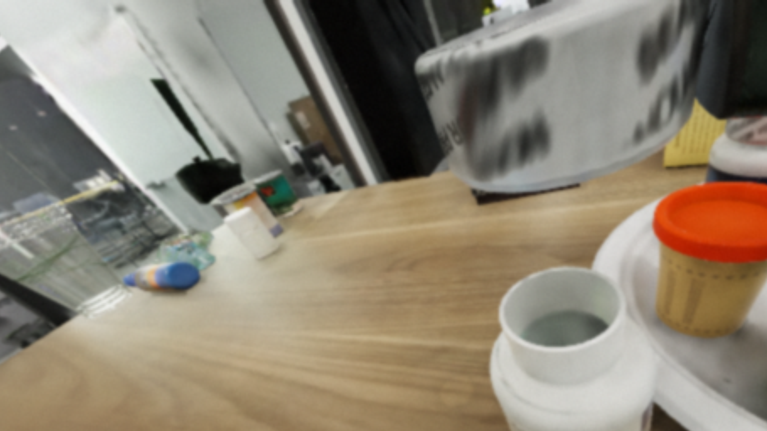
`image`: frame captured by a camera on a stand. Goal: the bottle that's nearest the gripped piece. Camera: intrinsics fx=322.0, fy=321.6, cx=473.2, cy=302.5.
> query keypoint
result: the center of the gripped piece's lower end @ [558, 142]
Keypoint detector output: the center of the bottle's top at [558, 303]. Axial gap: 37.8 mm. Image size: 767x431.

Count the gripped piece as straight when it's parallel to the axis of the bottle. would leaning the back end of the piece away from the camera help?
yes
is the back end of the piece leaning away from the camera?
no
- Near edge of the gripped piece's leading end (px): [568, 189]
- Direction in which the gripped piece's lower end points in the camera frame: [0.28, 0.72, 0.64]
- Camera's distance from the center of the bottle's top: 8.3 cm
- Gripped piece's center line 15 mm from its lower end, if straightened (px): [546, 32]
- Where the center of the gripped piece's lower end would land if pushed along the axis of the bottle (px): [575, 303]
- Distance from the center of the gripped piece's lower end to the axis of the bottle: 4.0 mm
